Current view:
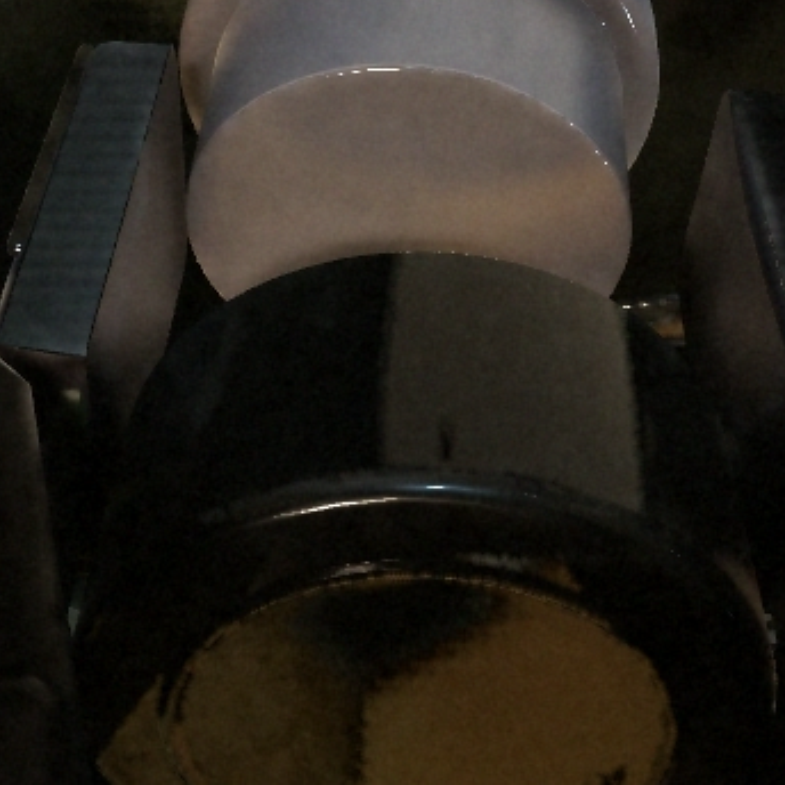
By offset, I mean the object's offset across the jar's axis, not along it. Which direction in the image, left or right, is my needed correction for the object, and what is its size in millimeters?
Left, 2.6 mm
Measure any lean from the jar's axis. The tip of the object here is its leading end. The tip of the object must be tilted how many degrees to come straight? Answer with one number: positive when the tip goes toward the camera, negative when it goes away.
+12.1°
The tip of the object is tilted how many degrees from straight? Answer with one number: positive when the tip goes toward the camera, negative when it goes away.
-12.1°
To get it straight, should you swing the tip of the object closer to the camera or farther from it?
closer
